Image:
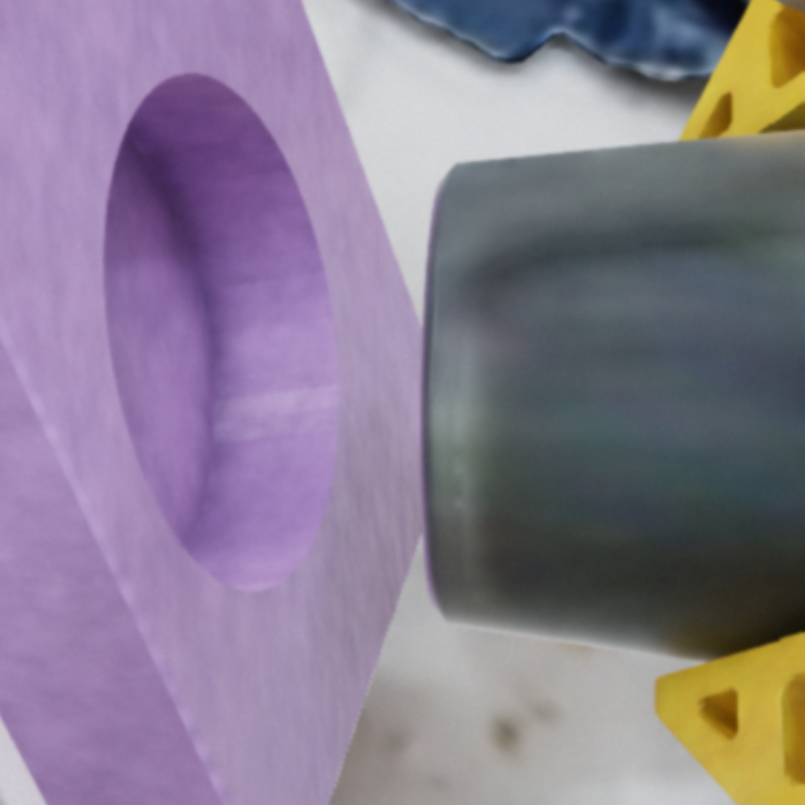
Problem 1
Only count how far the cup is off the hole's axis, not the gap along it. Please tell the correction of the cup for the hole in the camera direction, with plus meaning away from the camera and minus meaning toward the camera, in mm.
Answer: -11 mm

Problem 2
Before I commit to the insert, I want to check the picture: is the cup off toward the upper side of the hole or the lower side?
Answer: It's off toward the lower side in the picture.

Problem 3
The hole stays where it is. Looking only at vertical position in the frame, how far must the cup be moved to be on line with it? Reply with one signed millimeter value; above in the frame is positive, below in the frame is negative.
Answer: +10 mm

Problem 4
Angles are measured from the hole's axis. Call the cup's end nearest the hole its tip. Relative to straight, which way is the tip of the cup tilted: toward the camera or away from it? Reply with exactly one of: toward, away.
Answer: toward

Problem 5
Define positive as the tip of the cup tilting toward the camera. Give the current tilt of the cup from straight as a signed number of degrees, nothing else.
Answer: 15

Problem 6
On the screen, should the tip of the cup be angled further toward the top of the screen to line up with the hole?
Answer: No

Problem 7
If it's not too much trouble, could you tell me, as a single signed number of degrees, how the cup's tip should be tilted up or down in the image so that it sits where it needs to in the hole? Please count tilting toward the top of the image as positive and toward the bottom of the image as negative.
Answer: -9°

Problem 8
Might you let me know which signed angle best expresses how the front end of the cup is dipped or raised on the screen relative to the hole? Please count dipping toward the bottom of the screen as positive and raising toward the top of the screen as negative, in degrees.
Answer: -9°
